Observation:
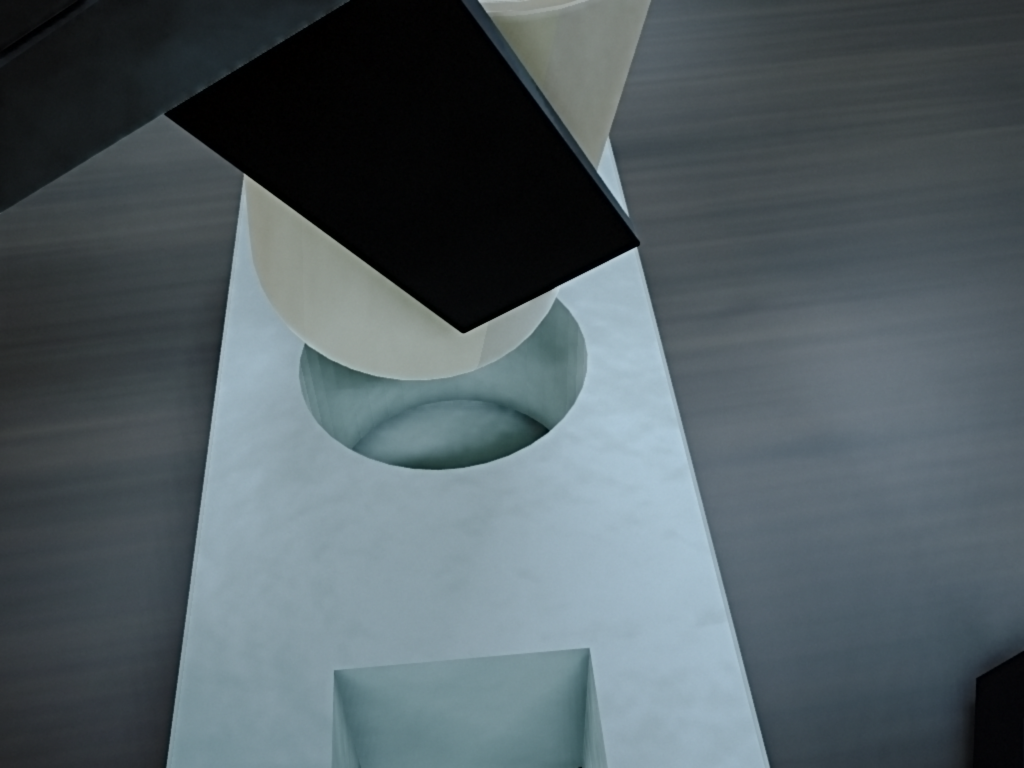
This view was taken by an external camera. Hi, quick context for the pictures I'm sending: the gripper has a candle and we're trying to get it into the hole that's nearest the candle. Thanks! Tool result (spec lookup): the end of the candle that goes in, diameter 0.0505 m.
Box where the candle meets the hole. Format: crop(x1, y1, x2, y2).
crop(210, 0, 840, 630)
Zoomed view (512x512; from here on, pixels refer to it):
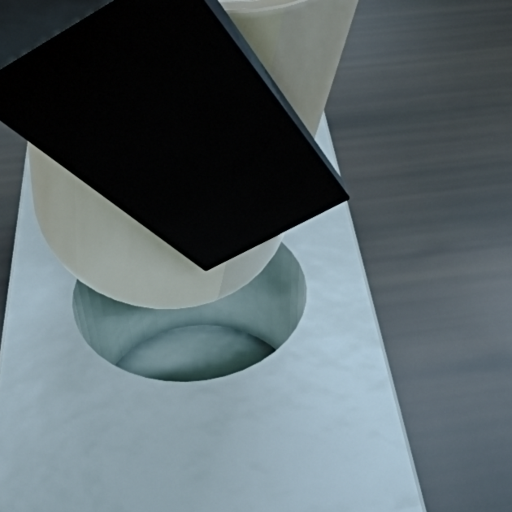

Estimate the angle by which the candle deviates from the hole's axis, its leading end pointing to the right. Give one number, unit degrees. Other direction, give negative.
-8

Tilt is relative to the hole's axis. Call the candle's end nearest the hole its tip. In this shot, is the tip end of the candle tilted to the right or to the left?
It's tilted to the left.

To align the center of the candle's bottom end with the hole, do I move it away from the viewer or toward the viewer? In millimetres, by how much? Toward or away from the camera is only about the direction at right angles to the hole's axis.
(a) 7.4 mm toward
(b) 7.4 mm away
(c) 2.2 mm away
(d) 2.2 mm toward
d

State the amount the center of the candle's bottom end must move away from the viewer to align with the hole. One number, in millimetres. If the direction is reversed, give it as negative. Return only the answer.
-2.2

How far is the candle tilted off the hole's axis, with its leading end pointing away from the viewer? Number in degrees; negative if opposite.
13

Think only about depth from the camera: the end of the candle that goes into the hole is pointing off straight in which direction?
Away from the camera

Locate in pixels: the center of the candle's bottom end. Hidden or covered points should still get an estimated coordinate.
(162, 207)

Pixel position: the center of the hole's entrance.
(189, 290)

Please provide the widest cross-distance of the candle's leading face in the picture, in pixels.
245

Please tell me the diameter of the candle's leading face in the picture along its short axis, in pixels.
195

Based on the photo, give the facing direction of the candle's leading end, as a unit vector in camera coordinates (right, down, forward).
[-0.15, 0.51, 0.85]

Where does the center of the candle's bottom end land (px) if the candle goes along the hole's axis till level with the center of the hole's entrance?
(170, 284)
